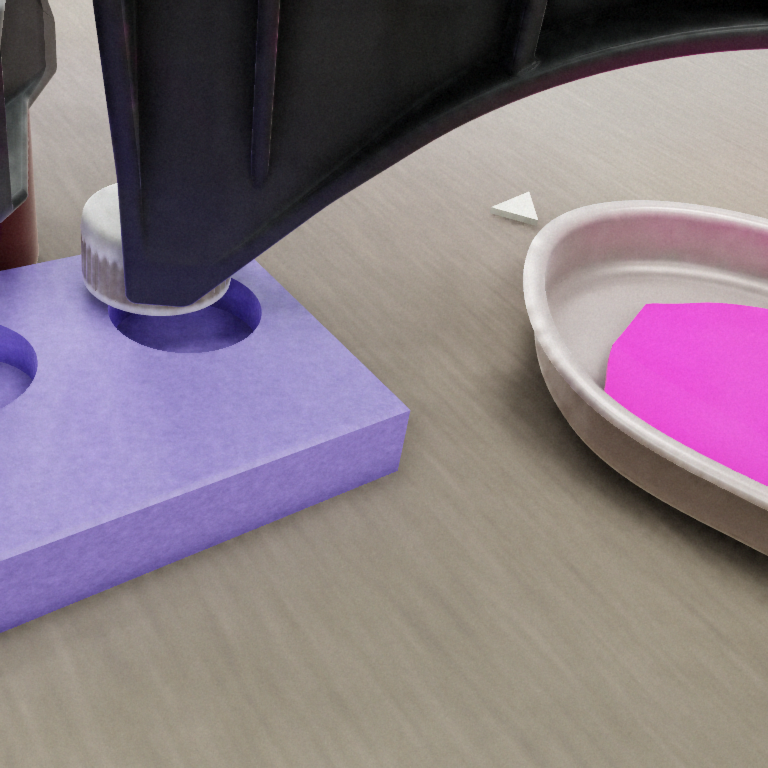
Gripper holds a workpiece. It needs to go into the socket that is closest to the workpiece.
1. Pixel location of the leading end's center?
(157, 275)
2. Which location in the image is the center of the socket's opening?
(186, 307)
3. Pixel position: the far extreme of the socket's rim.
(185, 267)
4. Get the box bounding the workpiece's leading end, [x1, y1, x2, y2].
[81, 237, 230, 317]
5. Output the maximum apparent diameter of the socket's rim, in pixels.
154 px
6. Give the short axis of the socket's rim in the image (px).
85 px
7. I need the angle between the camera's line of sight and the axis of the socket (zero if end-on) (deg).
56°
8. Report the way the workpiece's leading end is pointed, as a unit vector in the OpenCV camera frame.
[-0.16, 0.77, 0.61]
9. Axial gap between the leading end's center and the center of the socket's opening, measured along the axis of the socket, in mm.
2.3 mm
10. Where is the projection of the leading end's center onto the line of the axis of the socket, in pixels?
(186, 298)
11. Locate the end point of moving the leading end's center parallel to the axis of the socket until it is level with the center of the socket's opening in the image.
(157, 284)
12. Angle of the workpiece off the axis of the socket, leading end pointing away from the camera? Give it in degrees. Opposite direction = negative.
1
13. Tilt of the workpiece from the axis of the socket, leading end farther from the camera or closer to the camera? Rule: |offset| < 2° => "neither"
neither
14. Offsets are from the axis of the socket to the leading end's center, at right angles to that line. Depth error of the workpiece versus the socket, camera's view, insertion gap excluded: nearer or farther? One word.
farther
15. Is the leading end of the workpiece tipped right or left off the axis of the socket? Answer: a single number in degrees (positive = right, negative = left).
-1
